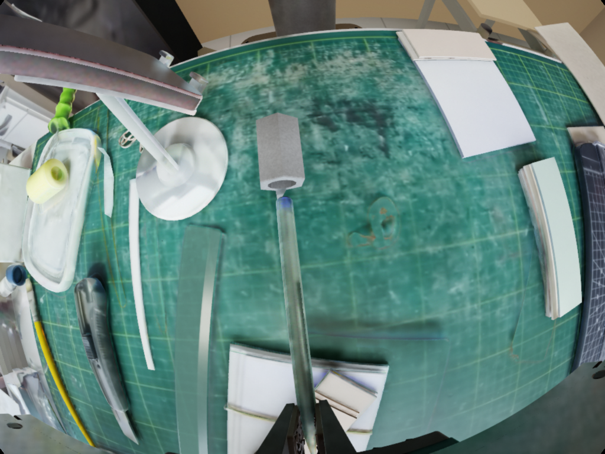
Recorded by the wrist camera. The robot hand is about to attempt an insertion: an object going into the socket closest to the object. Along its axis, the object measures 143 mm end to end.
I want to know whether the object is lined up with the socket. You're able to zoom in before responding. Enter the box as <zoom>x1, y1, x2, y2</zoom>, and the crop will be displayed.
<zoom>230, 170, 330, 270</zoom>
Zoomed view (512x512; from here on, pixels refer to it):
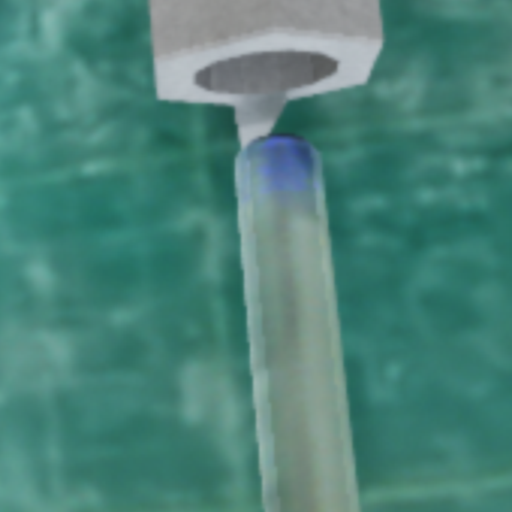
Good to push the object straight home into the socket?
No. Tilt the object's rear end 14 deg away from the viewer, pivoting on its leading end. Shift the object 0.99 cm toward the viewer. Then slide it straight in.
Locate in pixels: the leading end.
x=276, y=149
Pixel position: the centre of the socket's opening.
x=266, y=73
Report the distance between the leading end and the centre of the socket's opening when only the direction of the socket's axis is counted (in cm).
0.58
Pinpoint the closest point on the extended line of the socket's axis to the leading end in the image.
x=271, y=127
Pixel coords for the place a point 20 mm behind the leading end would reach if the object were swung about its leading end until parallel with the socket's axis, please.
x=295, y=331
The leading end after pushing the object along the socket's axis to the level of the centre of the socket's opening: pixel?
x=271, y=98
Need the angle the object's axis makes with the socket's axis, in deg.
14
